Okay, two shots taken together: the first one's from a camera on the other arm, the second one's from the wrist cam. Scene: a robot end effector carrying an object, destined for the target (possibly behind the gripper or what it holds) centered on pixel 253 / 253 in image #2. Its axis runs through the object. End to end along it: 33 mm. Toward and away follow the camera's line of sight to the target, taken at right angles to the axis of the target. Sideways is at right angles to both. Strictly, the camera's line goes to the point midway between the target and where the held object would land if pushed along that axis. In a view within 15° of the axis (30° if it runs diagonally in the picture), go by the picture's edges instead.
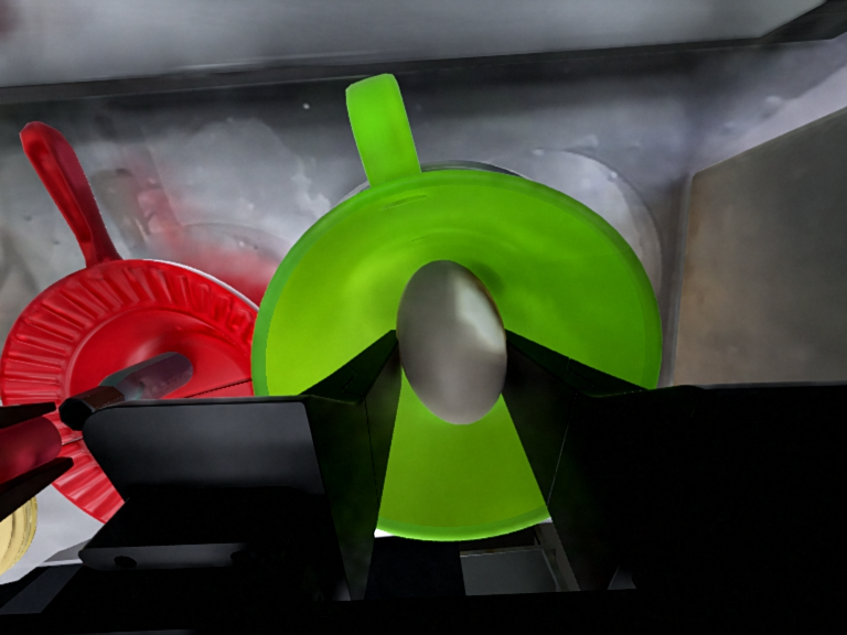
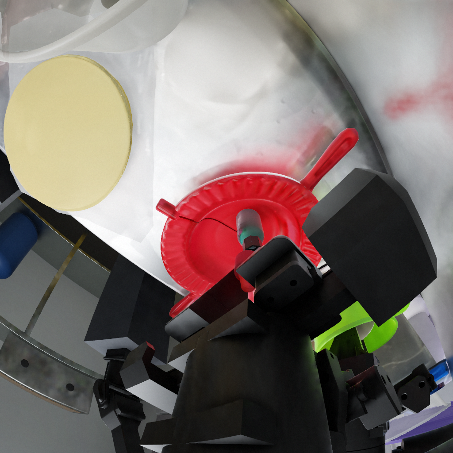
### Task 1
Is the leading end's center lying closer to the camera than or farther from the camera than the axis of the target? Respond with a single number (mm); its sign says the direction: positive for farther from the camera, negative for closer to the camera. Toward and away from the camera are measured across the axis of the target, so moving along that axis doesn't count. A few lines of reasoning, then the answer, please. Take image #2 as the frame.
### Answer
Image #2: leading end at [248, 260], target at [253, 253]
Image #1: leading end at [44, 436], target at [77, 415]
Let g be the gap along the axis, d the offset away from image #2's camera, and s the offset to the right in image #2
s ≈ -5.5 mm
In image #2 it looks 5.3 mm out along the axis: 0.66 g + 0.75 d + 0.02 s = 5.3
In image #1 it looks 10.8 mm out along the axis: 0.81 g - 0.38 d - 0.45 s = 10.8
Solving: g = 9.7 mm, d = -1.3 mm
Answer: -1.3
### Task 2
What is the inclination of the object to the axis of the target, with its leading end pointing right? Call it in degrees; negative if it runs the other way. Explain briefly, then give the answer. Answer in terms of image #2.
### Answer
Leading end at [248, 260]
30 mm back along its center line: [249, 284]
If it were straight, that would be at [253, 289]
The difference has a component of 2.5 px left
At about 1.45 px/mm, that's 2.5 / 1.45 = 1.7 mm
Its back end leans asin(1.7 / 30) = 3° that way, so its leading end points right
Answer: 3
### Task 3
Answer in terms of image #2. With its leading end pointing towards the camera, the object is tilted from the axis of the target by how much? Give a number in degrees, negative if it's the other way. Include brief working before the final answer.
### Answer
If it were straight, the object would be seen about 43° from end-on
It's seen about 32° from end-on
Its back end leans 43 - 32 = 11° closer to the camera, so its leading end points farther from the camera
Answer: -11
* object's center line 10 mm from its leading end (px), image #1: [5, 451]
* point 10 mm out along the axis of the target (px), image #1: [49, 427]
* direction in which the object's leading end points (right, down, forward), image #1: [0.18, -0.15, 0.97]
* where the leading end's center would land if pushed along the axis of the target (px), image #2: [247, 253]
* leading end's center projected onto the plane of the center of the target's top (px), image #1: [71, 423]
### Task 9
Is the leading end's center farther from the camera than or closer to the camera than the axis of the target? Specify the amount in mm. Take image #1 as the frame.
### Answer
5.1 mm farther
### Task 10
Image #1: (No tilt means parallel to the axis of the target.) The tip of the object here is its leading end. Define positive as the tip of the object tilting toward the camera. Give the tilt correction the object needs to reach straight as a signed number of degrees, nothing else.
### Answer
-10
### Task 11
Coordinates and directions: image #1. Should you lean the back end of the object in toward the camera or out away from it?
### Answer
toward
